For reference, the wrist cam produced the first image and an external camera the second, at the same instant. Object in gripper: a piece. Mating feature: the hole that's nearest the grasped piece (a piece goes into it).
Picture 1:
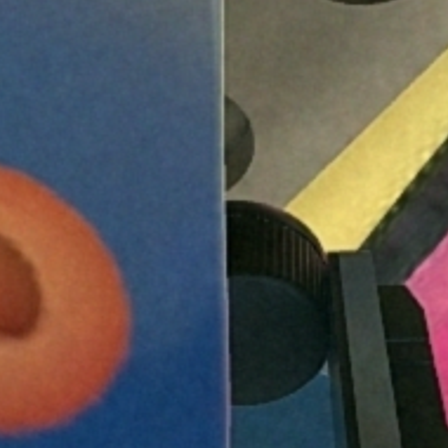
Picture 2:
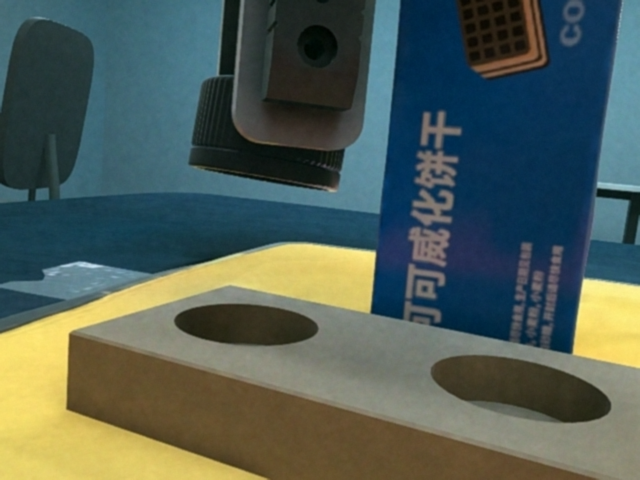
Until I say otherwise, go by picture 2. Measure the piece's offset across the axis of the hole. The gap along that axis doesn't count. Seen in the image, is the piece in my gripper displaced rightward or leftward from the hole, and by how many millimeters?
Rightward, 1 mm
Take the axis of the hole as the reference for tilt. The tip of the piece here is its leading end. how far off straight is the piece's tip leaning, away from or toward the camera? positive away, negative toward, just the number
-5°
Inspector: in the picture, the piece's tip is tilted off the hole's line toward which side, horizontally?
Left
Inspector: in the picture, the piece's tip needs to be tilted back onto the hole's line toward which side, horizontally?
Right
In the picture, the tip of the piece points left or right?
left
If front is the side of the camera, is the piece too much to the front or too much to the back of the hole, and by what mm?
Too much to the front, 11 mm.
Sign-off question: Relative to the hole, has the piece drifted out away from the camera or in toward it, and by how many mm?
In toward the camera, 11 mm
